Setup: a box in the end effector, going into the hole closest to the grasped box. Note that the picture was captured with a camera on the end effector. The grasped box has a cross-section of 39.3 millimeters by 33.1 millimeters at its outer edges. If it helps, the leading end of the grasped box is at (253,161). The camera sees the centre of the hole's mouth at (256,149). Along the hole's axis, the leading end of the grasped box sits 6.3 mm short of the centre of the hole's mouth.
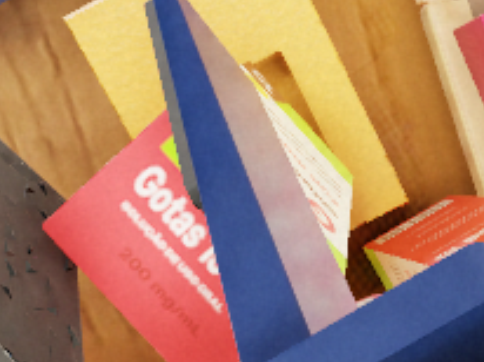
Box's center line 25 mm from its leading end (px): (240,179)
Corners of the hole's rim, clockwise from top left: (160,111), (280,49), (349,187), (234,243)
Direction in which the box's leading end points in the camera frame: [0.11, -0.20, 0.97]
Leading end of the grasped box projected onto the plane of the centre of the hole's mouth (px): (253,155)
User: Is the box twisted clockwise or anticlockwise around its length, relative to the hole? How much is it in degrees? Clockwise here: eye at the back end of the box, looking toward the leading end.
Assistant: 16° anticlockwise
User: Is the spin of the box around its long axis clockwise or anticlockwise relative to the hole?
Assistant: Anticlockwise
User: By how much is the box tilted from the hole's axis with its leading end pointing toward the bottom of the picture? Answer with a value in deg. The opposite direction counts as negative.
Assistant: +5
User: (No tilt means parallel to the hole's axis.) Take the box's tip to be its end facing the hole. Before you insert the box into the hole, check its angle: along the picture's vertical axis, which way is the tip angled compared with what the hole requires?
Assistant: Down
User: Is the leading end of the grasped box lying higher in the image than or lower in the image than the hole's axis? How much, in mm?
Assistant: 1.5 mm lower
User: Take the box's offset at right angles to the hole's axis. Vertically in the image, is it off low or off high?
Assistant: Low
